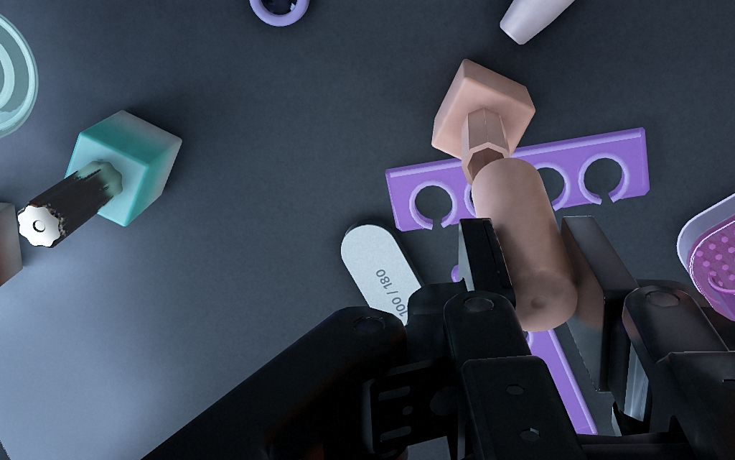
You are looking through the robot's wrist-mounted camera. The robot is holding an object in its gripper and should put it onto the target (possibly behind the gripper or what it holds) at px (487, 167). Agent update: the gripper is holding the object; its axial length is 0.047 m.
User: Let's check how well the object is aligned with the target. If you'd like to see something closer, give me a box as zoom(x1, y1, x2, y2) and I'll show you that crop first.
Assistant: zoom(380, 90, 600, 310)
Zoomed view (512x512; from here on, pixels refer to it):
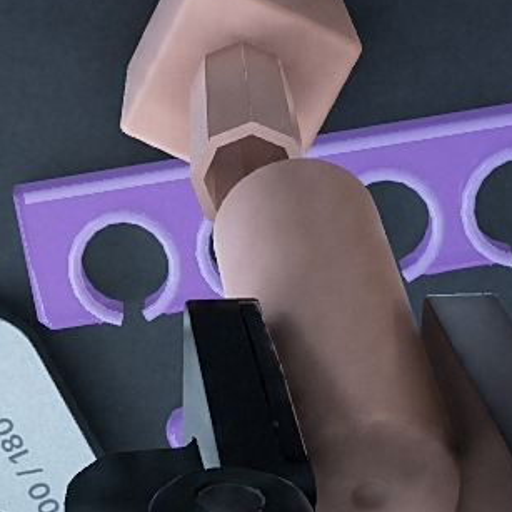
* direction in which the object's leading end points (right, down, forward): [0.01, -0.53, 0.85]
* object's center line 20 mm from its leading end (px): (323, 329)

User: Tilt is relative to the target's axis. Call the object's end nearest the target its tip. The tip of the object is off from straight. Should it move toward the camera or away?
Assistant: away

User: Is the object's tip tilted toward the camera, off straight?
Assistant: Yes.

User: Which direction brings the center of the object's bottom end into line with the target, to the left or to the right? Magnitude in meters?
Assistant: left, 0.0041 m

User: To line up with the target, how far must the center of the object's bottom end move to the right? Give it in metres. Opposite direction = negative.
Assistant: -0.0041

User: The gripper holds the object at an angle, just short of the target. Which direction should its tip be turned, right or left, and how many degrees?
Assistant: Right, 3.3 degrees

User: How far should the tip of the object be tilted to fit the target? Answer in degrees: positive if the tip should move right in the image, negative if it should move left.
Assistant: +3.3°
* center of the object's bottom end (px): (295, 231)

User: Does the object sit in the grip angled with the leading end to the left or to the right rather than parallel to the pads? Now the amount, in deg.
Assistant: left, 0.5 deg
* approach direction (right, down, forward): [0.11, -0.36, 0.93]

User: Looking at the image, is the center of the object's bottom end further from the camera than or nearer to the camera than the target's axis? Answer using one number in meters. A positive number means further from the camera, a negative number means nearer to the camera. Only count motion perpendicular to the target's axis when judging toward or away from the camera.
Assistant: 0.0026

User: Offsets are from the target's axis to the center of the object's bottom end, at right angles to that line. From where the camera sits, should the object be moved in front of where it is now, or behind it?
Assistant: in front
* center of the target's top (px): (250, 179)
